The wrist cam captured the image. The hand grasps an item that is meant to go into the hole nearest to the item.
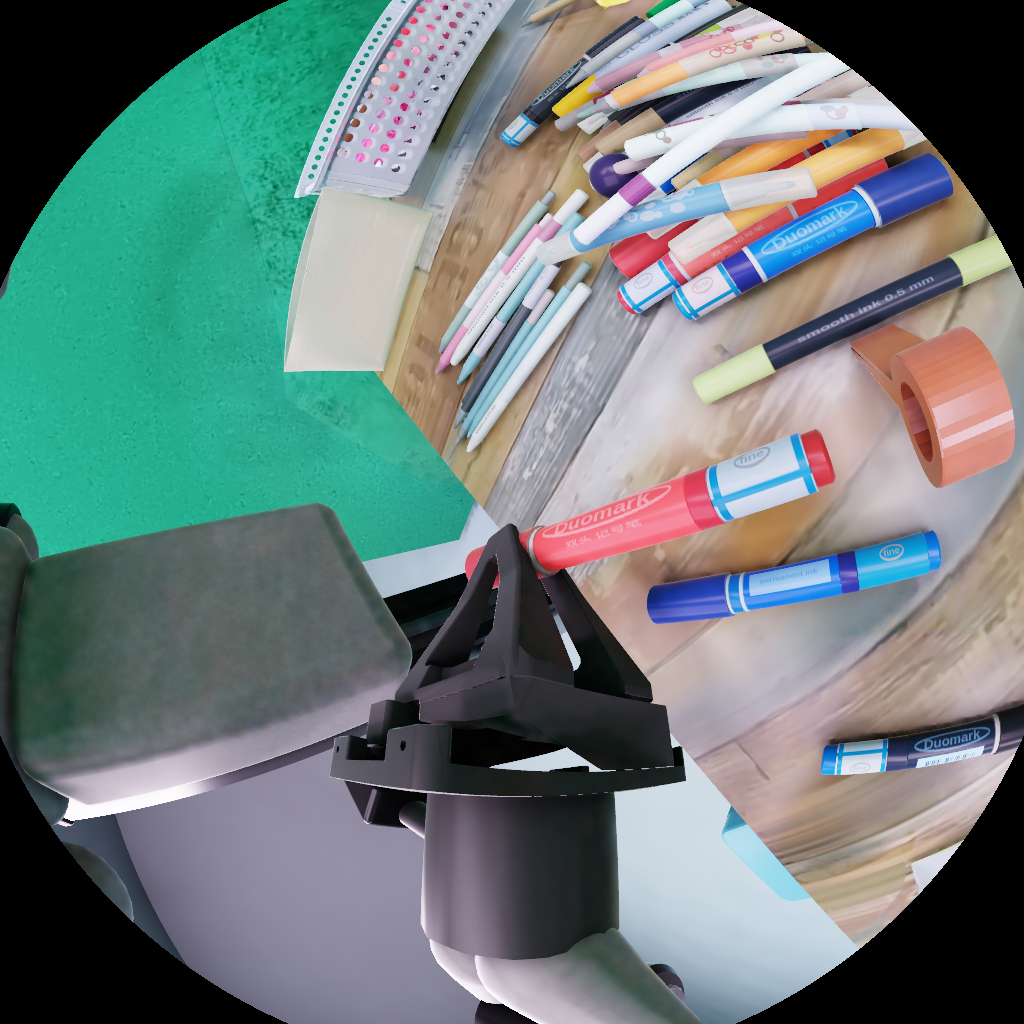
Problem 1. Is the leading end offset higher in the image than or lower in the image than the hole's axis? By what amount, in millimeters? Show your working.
Leading end at (828, 454), hole at (916, 421)
Gap along the axis ≈ 26.9 mm
Pushed straight in, it lands at (919, 418)
Its miss has a component of 2.3 px toward the top of the picture
Scale that way ≈ 4.28 px/mm
Offset = 2.3 / 4.28 = 0.5 mm
Answer: higher, 0.5 mm
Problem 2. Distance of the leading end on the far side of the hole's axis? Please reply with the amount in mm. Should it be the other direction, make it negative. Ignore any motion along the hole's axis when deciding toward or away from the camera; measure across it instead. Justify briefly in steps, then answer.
Leading end at (828, 454), hole at (916, 421)
Gap along the axis ≈ 26.9 mm
Pushed straight in, it lands at (919, 418)
Its miss has a component of 3.1 px to the near side
Scale that way ≈ 0.85 px/mm
Offset = 3.1 / 0.85 = 3.6 mm
Answer: -3.6
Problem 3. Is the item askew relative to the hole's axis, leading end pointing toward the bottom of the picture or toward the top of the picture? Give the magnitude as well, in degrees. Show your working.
Leading end at (828, 454)
50 mm back along its center line: (666, 511)
If it were straight, that would be at (666, 511)
The difference has a component of 0.4 px toward the bottom of the picture
At about 3.4 px/mm, that's 0.4 / 3.4 = 0.1 mm
Its rear end leans asin(0.1 / 50) = 0° that way
Answer: 0°
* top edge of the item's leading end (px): (818, 426)
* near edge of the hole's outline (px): (925, 418)
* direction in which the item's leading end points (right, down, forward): [0.62, -0.28, -0.73]
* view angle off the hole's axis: 76°
